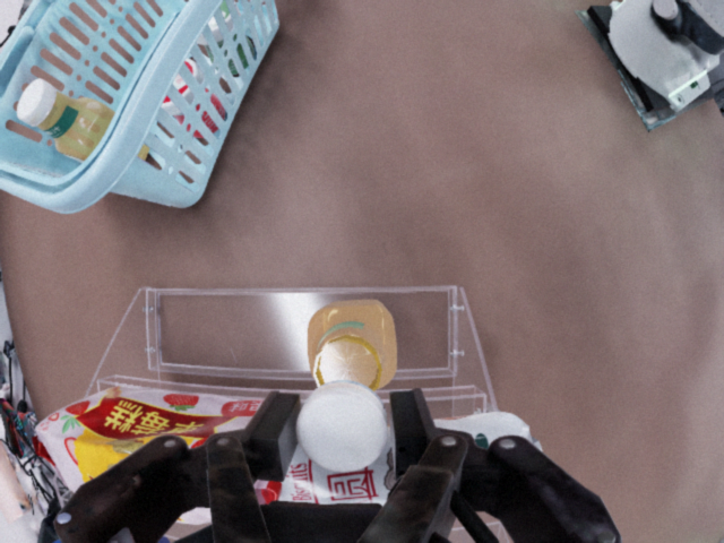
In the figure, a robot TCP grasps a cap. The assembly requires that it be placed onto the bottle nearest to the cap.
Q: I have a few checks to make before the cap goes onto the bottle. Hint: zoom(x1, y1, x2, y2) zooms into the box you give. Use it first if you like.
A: zoom(250, 330, 460, 540)
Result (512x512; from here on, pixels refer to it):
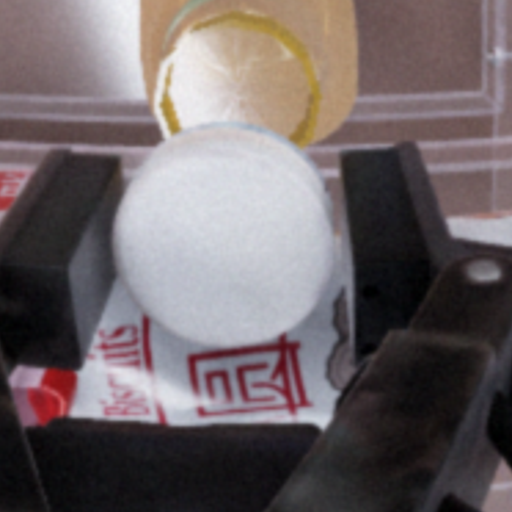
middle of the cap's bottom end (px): [228, 219]
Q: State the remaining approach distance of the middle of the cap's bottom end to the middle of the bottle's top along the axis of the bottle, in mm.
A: Can't tell exactly when looking along the axis: about 0 to 18 mm. A look from the side would settle it.
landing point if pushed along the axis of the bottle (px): [232, 197]
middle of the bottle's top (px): [236, 102]
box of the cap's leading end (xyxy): [126, 120, 333, 311]
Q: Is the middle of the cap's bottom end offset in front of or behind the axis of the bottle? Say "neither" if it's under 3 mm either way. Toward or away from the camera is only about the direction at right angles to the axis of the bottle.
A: behind
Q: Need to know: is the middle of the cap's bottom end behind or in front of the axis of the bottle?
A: behind
